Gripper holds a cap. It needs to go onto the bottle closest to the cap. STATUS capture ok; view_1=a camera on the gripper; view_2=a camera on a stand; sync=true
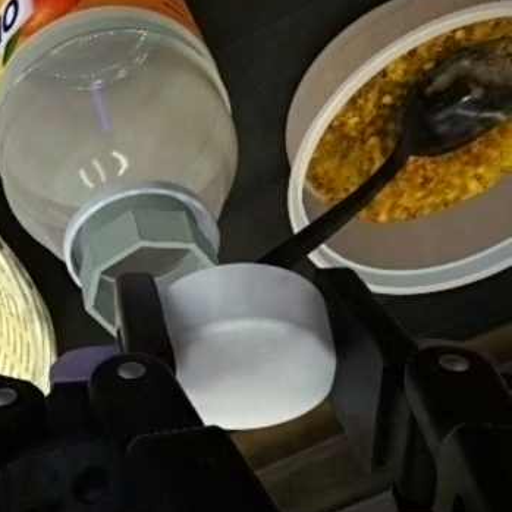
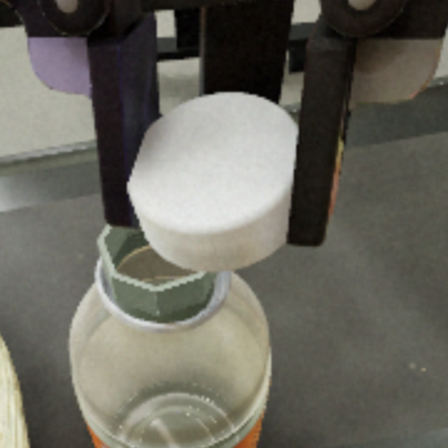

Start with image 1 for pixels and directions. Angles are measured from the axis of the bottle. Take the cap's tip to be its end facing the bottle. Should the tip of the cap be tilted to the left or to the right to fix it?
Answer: The tip should be tilted to the left.

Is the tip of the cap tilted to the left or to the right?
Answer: The tip is tilted to the right.

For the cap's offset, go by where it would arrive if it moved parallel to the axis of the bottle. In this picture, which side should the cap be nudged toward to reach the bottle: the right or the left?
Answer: It should be nudged toward the left.

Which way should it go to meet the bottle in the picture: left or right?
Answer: Left

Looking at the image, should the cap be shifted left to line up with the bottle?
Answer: Yes

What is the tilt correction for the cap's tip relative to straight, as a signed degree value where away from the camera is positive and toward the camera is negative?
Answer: +3°

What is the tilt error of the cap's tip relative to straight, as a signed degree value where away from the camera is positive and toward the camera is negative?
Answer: -3°

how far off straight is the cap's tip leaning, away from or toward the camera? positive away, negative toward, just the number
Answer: -3°
